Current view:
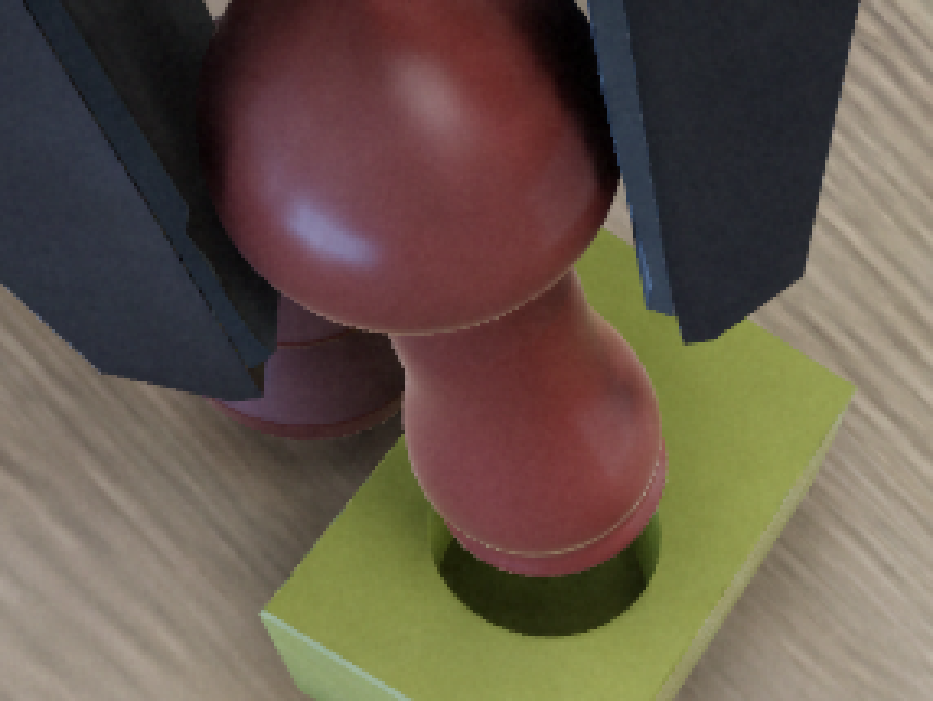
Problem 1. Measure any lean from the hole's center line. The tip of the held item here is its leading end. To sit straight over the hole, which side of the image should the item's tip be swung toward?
Left
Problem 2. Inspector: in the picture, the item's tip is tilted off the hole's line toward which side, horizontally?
Right
